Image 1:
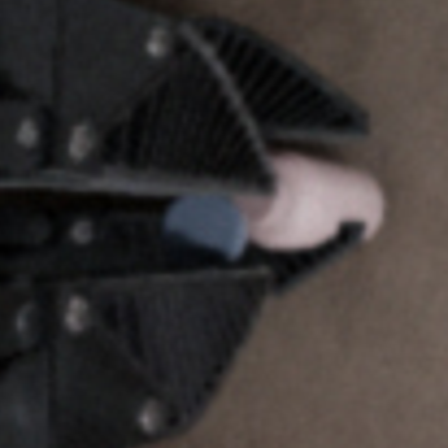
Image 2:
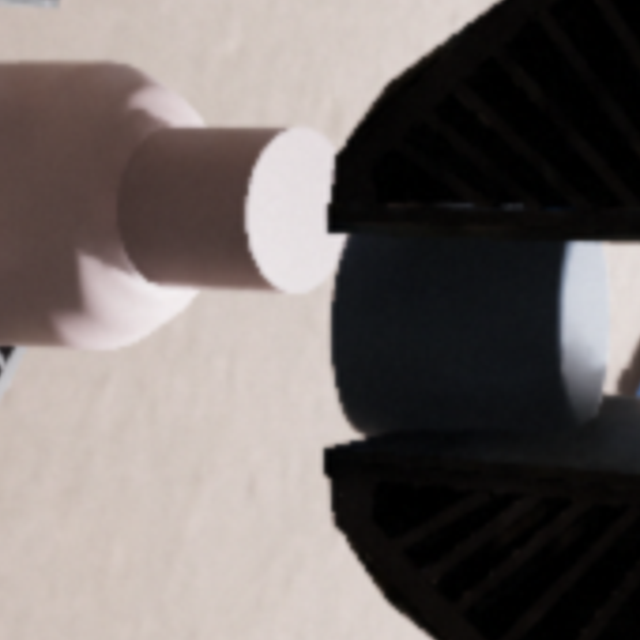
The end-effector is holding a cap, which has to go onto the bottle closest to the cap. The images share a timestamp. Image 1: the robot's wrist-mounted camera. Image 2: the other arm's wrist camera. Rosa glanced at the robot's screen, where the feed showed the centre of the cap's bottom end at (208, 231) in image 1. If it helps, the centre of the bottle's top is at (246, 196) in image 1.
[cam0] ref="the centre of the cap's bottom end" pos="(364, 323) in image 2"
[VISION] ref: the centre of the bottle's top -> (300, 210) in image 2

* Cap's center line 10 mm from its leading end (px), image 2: (512, 324)
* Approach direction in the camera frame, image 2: [-0.91, 0.00, 0.42]
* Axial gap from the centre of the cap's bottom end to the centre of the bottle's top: 8.4 mm
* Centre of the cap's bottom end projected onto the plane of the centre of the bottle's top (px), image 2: (261, 318)
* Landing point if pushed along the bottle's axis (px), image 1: (225, 232)
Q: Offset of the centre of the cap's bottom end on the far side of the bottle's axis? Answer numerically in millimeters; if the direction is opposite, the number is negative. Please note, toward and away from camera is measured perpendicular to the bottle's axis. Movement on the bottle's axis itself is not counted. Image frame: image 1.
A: 3.9
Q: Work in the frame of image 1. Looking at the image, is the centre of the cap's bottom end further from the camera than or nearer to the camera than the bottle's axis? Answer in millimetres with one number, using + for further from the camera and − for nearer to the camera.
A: 3.9
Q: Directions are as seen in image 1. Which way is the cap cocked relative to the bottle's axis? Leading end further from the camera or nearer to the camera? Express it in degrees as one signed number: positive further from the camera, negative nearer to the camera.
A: 17
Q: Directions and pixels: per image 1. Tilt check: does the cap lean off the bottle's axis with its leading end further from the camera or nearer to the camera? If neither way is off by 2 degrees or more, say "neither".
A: Further
